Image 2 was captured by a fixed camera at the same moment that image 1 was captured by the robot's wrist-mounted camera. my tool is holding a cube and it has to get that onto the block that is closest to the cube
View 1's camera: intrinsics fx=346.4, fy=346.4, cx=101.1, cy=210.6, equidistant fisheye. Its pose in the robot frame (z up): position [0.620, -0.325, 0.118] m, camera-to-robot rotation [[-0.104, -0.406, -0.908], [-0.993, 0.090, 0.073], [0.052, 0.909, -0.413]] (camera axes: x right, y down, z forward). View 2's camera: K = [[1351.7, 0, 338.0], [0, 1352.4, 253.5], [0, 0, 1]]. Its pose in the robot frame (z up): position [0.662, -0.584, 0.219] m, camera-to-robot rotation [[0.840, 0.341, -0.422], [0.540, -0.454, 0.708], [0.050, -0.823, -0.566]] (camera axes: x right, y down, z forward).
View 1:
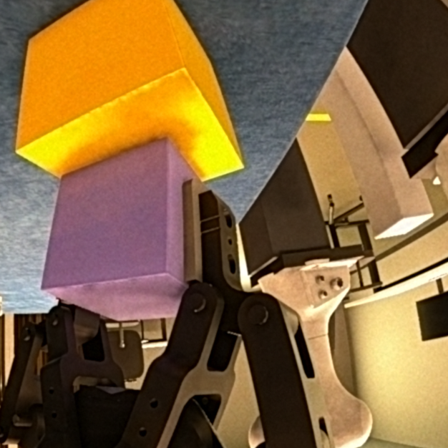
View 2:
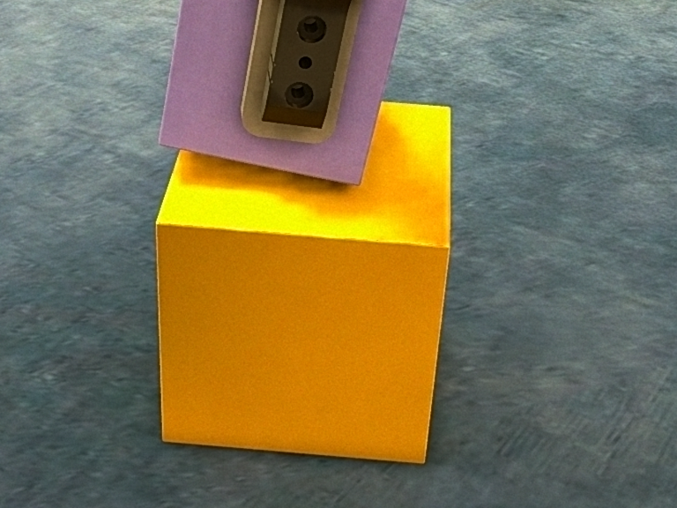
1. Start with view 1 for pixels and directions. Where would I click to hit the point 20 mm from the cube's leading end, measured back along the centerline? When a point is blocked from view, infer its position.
(140, 230)
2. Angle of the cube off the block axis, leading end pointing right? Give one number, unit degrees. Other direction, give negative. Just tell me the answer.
8
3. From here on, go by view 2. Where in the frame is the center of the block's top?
(314, 159)
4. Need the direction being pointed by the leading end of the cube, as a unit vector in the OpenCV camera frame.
[-0.21, 0.84, 0.50]
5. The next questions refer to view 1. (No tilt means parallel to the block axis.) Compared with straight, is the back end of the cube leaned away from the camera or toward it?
Toward the camera
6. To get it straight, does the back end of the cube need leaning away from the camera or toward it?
Away from the camera
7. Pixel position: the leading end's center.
(142, 188)
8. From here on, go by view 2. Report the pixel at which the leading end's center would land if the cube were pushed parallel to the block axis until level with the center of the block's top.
(266, 142)
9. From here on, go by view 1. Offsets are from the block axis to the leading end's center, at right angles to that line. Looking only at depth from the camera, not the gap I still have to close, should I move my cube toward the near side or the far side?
Toward the near side.
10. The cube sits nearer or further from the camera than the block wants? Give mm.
Further, 15 mm.
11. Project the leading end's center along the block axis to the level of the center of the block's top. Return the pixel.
(141, 177)
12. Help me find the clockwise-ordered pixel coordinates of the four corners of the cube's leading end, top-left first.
(60, 174), (167, 135), (218, 202), (125, 224)
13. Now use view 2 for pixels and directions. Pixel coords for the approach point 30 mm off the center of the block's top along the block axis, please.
(319, 53)
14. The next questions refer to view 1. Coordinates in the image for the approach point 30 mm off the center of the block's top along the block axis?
(149, 229)
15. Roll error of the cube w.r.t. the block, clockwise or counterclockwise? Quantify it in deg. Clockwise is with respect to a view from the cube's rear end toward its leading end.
2° counterclockwise
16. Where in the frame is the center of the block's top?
(140, 158)
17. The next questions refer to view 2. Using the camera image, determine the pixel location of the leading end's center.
(267, 123)
